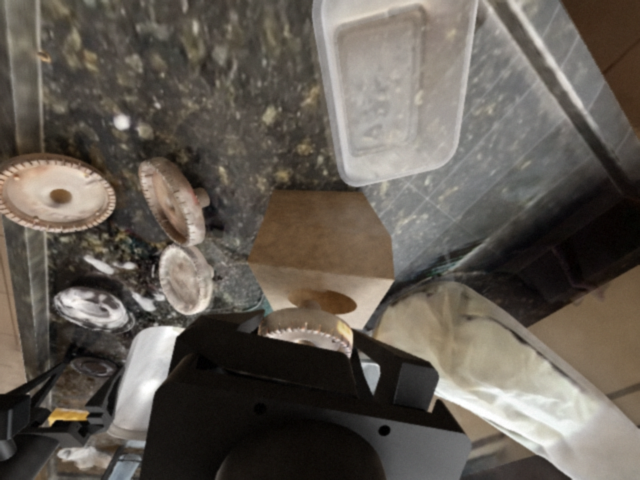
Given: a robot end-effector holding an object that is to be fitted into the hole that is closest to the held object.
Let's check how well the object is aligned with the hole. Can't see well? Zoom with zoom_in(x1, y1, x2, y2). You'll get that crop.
zoom_in(260, 220, 430, 390)
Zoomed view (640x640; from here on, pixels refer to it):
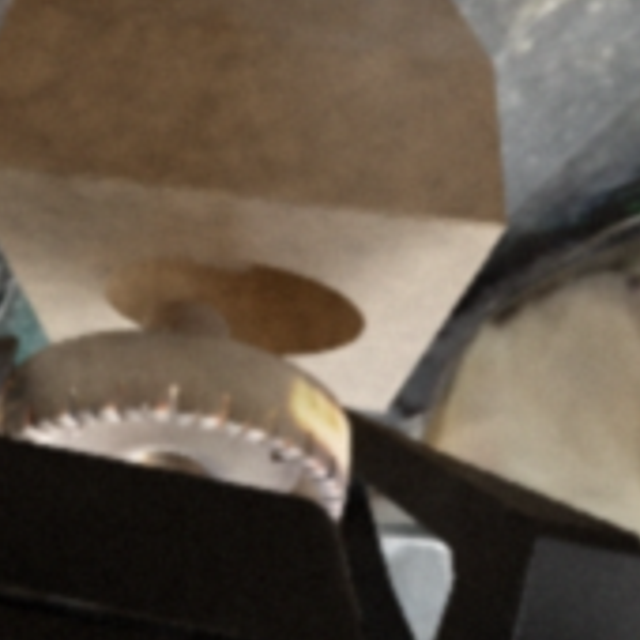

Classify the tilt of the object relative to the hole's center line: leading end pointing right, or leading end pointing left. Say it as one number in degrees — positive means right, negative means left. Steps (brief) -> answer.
Leading end at [186, 324]
30 mm back along its center line: [169, 458]
If it were straight, that would be at [161, 470]
The difference has a component of 7.0 px right
At about 5.05 px/mm, that's 7.0 / 5.05 = 1.4 mm
Its back end leans asin(1.4 / 30) = 3° that way, so its leading end points left
=> -3

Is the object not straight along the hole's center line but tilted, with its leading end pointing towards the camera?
No

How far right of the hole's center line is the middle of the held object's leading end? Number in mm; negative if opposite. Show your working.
Leading end at [186, 324], hole at [232, 312]
Gap along the axis ≈ 5.9 mm
Pushed straight in, it lands at [190, 299]
Its miss has a component of 43.7 px left
Scale that way ≈ 4.35 px/mm
Offset = 43.7 / 4.35 = 10.0 mm
=> -10.0

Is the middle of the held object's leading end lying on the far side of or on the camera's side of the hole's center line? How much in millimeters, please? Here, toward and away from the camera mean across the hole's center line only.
Can't tell exactly from this view: somewhere between 11.0 mm to the camera's side and 0.0 mm. A closer look or another angle would help.
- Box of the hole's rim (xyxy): [104, 256, 365, 356]
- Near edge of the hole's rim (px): [243, 261]
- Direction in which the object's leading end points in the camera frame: [0.07, -0.63, 0.77]
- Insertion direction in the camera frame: [0.14, -0.80, 0.59]
